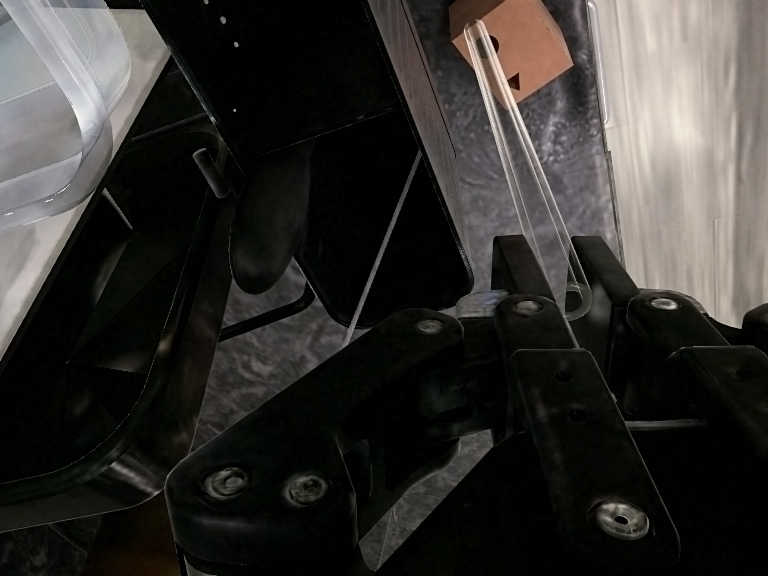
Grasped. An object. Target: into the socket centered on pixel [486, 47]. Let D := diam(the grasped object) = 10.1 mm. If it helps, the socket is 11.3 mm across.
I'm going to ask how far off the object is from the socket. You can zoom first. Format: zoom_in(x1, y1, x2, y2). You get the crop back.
zoom_in(410, 0, 510, 100)
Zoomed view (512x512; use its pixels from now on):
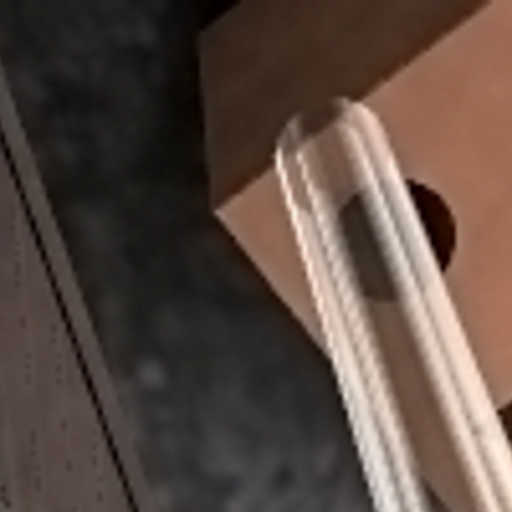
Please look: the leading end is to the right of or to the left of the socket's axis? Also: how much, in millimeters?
Left, 4.1 mm
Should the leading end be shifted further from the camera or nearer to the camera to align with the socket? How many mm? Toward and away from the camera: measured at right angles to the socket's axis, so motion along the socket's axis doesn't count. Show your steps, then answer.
Leading end at [332, 157], socket at [392, 241]
Gap along the axis ≈ 0.8 mm
Pushed straight in, it lands at [331, 153]
Its miss has a component of 98.1 px nearer to the camera
Scale that way ≈ 10.76 px/mm
Offset = 98.1 / 10.76 = 9.1 mm
So: Further, 9.1 mm
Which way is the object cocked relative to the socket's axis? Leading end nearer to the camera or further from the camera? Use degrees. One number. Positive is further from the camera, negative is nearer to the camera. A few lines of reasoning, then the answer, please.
Leading end at [332, 157]
50 mm back along its center line: [394, 337]
If it were straight, that would be at [369, 418]
The difference has a component of 72.0 px nearer to the camera
At about 11.95 px/mm, that's 72.0 / 11.95 = 6.0 mm
Its back end leans asin(6.0 / 50) = 7° that way, so its leading end points further from the camera
So: 7
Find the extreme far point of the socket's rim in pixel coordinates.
[401, 299]
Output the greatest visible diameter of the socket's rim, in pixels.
129 px
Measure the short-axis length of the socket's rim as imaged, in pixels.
117 px
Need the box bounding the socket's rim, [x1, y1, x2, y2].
[329, 179, 455, 301]
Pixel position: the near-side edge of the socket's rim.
[383, 180]
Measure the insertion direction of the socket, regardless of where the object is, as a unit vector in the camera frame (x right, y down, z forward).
[0.04, -0.68, 0.73]
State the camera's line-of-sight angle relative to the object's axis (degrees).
16°
